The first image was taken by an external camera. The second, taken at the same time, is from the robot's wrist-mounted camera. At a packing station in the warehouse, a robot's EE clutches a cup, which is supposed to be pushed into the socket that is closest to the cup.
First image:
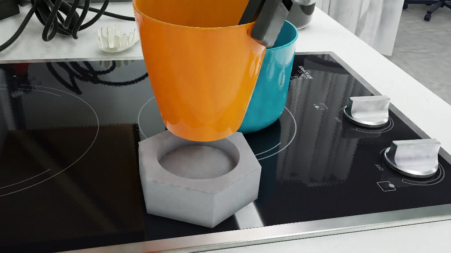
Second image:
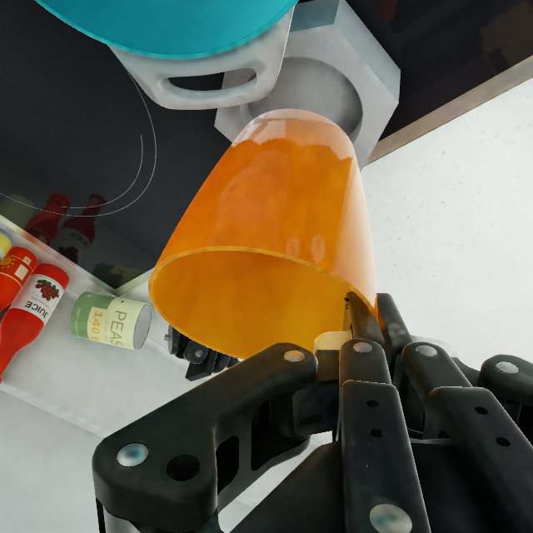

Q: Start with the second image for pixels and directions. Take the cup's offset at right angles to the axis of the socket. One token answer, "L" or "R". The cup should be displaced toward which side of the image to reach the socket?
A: L
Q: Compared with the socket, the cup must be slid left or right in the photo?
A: Left
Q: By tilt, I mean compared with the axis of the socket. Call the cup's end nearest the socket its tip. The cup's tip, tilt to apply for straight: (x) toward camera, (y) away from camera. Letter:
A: y
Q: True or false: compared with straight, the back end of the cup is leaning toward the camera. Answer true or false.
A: false
